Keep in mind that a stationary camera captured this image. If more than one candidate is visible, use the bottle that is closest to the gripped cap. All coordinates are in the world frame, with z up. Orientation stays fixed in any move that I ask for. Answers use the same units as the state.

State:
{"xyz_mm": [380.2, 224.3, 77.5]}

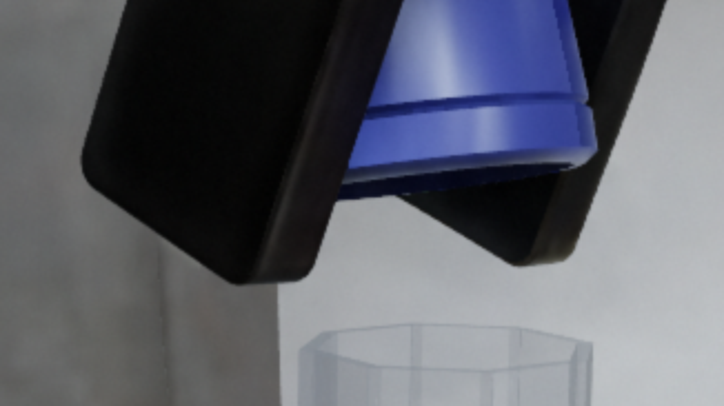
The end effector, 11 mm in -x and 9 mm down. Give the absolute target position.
[369.2, 224.3, 68.5]

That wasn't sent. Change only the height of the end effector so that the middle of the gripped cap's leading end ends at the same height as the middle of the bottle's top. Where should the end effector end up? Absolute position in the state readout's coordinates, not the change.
[380.2, 224.3, 63.5]
